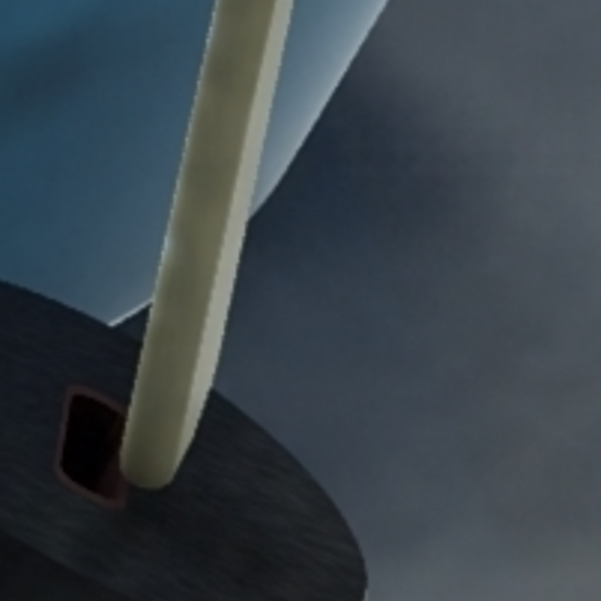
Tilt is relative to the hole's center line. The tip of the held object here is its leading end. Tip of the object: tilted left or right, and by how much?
Right by 14°
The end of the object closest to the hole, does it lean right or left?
It leans right.
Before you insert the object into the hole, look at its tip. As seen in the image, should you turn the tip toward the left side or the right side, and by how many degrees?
The left side, 14 degrees
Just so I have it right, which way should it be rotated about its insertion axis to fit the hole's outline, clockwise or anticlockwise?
Anticlockwise
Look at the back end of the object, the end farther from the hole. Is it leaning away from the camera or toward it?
Toward it
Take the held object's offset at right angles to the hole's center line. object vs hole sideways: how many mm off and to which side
3 mm, right
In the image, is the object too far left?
No
